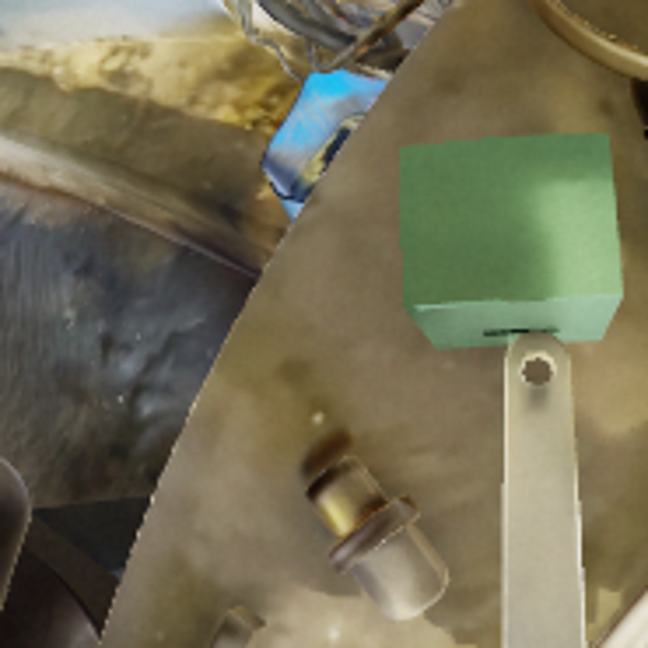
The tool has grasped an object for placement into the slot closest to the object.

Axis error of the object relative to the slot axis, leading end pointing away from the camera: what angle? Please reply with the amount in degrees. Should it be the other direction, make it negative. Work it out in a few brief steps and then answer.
If it were straight, the object would be seen about 78° from end-on
It's seen about 70° from end-on
Its rear end leans 78 - 70 = 8° closer to the camera, so its leading end points farther from the camera
Answer: 8
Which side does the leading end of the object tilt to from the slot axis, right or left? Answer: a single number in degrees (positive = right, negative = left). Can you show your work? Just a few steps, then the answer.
Leading end at (536, 331)
50 mm back along its center line: (542, 544)
If it were straight, that would be at (547, 543)
The difference has a component of 5.8 px left
At about 4.37 px/mm, that's 5.8 / 4.37 = 1.3 mm
Its rear end leans asin(1.3 / 50) = 1° that way, so its leading end points right
Answer: 1
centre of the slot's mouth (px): (521, 331)
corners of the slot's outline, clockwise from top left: (481, 331), (560, 327), (559, 331), (483, 335)
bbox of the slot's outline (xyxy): [481, 327, 560, 335]
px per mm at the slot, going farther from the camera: 0.8
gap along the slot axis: 1.1 mm
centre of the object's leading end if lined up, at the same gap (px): (521, 335)
